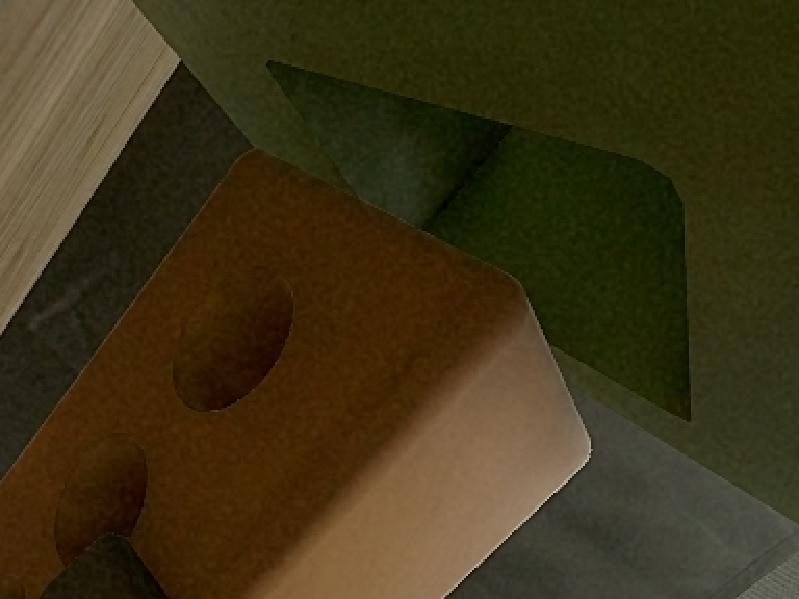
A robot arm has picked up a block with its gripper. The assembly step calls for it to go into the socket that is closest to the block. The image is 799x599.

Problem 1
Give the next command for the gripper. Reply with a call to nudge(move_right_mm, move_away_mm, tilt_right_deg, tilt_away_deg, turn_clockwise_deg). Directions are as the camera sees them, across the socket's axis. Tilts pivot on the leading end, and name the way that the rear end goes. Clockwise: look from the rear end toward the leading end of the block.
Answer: nudge(0.6, -3.8, 1, 0, 1)
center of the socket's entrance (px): [471, 237]
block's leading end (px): [422, 286]
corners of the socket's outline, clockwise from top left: [258, 56], [682, 170], [691, 425], [402, 259]
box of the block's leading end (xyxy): [251, 137, 600, 442]
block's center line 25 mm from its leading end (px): [306, 419]
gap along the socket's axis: 7.7 mm
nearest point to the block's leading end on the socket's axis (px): [430, 285]
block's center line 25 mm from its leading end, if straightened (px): [308, 420]
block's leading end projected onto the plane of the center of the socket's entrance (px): [461, 241]
